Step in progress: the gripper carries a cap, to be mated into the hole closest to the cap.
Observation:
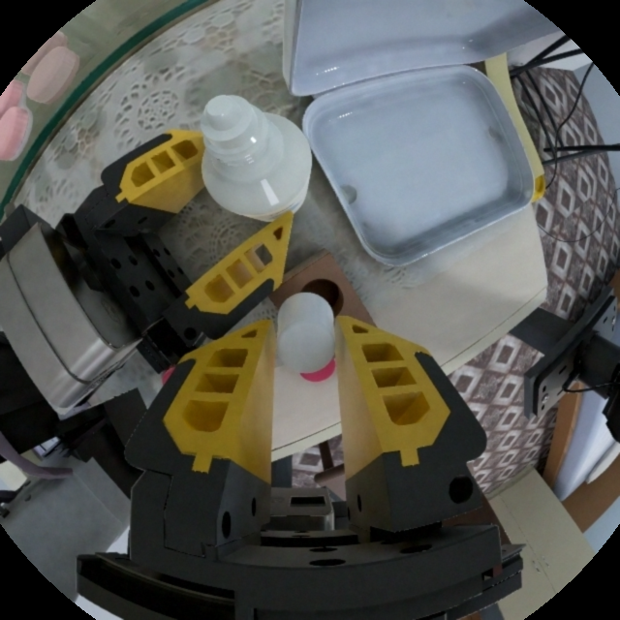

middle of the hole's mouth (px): (321, 301)
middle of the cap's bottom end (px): (305, 319)
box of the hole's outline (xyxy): [298, 278, 343, 322]
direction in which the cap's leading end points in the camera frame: [-0.02, -0.29, 0.96]
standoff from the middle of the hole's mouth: 31 mm
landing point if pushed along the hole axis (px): (304, 300)
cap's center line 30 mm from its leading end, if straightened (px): (308, 349)
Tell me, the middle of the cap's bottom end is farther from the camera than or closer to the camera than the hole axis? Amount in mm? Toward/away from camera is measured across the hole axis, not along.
closer, 2 mm
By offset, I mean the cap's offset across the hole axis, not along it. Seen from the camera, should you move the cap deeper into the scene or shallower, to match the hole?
Deeper
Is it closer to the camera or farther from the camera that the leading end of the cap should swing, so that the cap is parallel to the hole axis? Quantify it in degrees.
closer, 1°
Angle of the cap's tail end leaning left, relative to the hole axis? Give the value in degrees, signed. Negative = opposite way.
+1
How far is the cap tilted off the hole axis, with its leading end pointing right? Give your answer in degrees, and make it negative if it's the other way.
+1
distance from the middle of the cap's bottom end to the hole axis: 10 mm
